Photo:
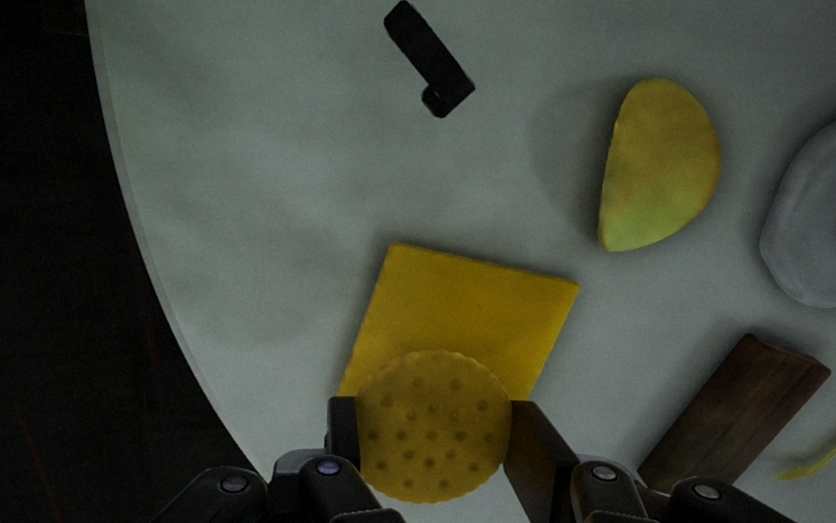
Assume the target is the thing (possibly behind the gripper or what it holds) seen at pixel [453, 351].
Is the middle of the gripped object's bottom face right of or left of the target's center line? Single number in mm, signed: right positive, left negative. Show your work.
Leading end at (428, 426), target at (453, 351)
Gap along the axis ≈ 31.1 mm
Pushed straight on, it lands at (410, 364)
Its miss has a component of 45.4 px left
Scale that way ≈ 3.06 px/mm
Offset = 45.4 / 3.06 = 14.8 mm
Final answer: -14.8

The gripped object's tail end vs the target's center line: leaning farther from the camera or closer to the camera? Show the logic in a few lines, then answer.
If it were straight, the gripped object would be seen about 41° from end-on
It's seen about 33° from end-on
Its tail end leans 41 - 33 = 8° closer to the camera, so its leading end points farther from the camera
Final answer: Closer
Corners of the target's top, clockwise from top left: (386, 240), (584, 284), (508, 441), (332, 412)
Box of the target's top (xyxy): [332, 240, 584, 441]
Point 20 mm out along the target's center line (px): (468, 387)
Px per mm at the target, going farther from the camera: 2.5
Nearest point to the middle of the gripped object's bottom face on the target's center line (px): (478, 411)
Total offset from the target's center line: 14.8 mm
